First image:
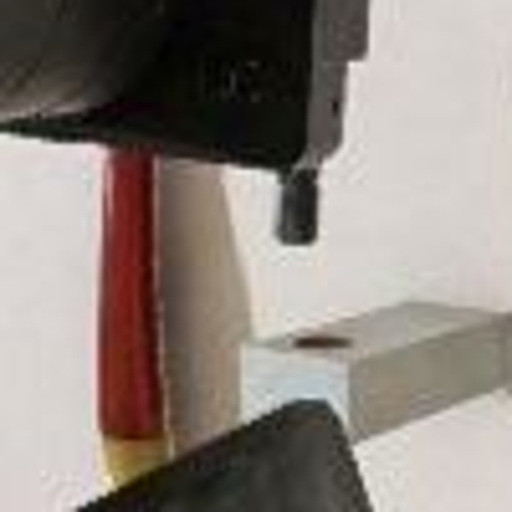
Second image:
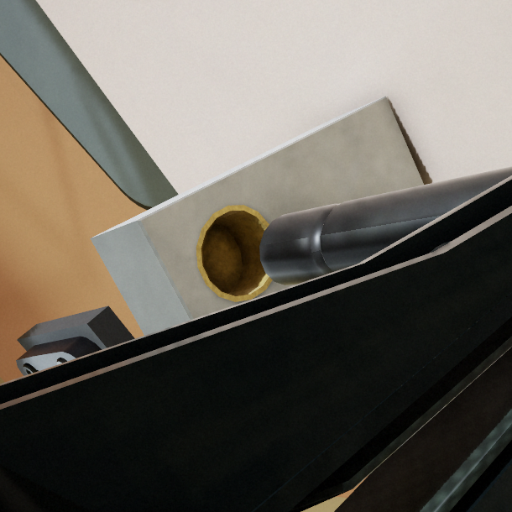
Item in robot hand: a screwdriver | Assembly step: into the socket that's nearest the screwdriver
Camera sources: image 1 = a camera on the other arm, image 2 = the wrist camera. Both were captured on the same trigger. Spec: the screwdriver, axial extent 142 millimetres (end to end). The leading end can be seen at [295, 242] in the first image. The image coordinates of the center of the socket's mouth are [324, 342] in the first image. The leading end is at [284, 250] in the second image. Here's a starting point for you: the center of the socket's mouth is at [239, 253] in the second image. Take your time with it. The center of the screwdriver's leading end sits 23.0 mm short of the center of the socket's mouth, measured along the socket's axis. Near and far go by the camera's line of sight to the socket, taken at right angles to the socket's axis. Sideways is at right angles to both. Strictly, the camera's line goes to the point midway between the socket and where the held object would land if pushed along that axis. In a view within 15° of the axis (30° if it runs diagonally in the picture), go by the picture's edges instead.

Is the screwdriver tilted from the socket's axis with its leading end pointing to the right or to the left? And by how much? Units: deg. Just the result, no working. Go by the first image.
left, 2°
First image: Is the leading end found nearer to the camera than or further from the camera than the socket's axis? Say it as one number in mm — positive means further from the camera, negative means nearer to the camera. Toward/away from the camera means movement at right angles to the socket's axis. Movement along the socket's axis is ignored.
-6.4
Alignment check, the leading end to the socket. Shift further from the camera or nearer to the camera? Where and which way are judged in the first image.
further
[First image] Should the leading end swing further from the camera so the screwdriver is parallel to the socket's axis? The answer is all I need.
no
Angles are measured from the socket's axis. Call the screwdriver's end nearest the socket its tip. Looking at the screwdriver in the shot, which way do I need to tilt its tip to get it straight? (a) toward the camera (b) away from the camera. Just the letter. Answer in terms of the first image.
a
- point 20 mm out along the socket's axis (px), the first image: [322, 251]
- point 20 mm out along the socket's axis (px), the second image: [311, 233]
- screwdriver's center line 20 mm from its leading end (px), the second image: [381, 235]
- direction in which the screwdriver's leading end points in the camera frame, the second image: [-0.72, 0.08, 0.69]
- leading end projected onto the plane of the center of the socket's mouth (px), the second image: [200, 271]
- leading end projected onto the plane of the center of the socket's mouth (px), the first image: [298, 348]
